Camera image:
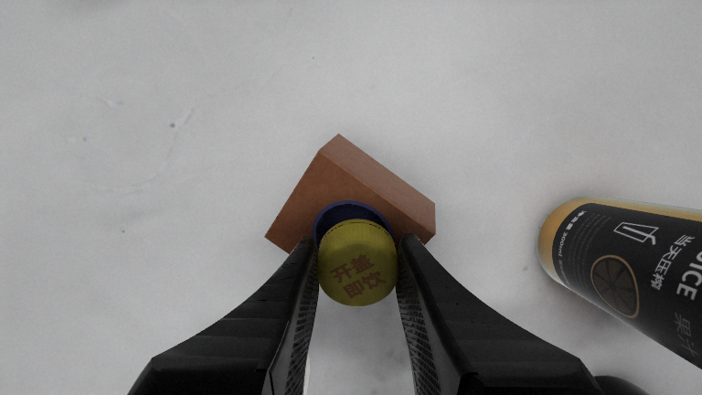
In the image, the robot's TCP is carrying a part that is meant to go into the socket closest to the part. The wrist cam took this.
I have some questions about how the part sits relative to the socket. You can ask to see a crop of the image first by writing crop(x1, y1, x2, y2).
crop(270, 140, 450, 320)
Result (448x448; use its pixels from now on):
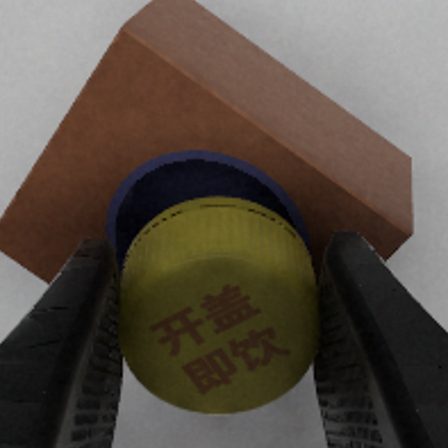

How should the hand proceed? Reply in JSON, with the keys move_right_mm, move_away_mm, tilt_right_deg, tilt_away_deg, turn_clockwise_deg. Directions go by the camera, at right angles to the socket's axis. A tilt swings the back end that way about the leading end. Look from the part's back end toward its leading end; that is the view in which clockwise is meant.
{"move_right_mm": -4.0, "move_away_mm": -1.8, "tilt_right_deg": -12, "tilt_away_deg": 4, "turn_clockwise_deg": 0}

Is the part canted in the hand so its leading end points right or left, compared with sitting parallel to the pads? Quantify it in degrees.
0°
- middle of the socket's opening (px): (205, 245)
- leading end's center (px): (217, 279)
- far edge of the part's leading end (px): (189, 353)
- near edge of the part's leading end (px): (249, 199)
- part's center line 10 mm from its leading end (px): (218, 317)
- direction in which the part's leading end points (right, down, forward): [0.00, -0.40, 0.92]
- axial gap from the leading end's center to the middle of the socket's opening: 5.1 mm
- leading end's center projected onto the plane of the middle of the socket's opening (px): (224, 263)
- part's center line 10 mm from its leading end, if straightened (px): (204, 316)
